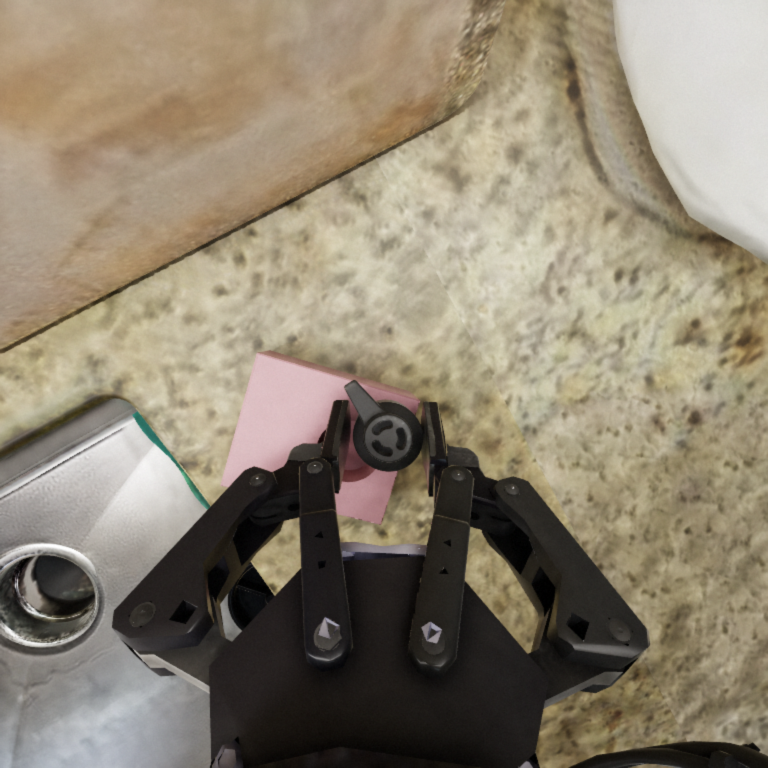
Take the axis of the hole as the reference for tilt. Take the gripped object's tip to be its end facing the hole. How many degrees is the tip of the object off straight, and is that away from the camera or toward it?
8°, away from the camera
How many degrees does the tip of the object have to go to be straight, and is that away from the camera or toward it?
8°, toward the camera
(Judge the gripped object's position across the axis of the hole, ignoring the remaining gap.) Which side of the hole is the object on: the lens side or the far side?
the lens side
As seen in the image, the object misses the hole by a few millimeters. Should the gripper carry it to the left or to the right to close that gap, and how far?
To the left, 20.4 mm
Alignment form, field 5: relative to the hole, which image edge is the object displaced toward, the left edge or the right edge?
Right edge
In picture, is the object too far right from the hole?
Yes
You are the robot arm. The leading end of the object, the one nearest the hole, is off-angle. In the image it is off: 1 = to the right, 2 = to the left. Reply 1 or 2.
1
